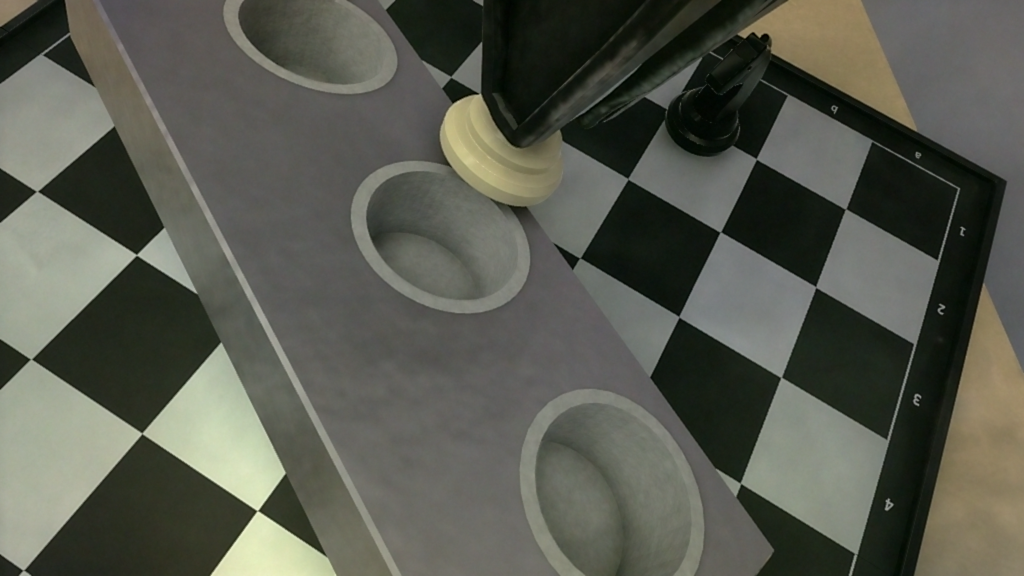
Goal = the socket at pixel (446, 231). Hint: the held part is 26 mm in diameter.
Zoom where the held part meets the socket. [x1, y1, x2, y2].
[260, 0, 610, 350]
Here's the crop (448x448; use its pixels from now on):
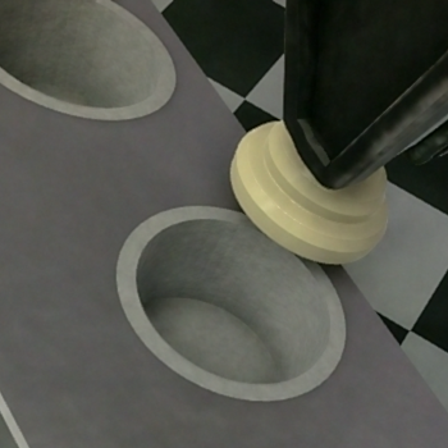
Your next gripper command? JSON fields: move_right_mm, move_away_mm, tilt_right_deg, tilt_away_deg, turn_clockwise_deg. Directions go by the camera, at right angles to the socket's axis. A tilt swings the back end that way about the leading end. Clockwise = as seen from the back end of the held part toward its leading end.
{"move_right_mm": -1.4, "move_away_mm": -21.8, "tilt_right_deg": -2, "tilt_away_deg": -1, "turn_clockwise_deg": 0}
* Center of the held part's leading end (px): (305, 200)
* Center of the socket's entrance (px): (238, 296)
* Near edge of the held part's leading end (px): (279, 246)
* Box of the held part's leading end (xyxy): [229, 140, 376, 265]
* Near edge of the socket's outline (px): (196, 366)
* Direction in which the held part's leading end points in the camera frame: [-0.46, 0.53, 0.71]
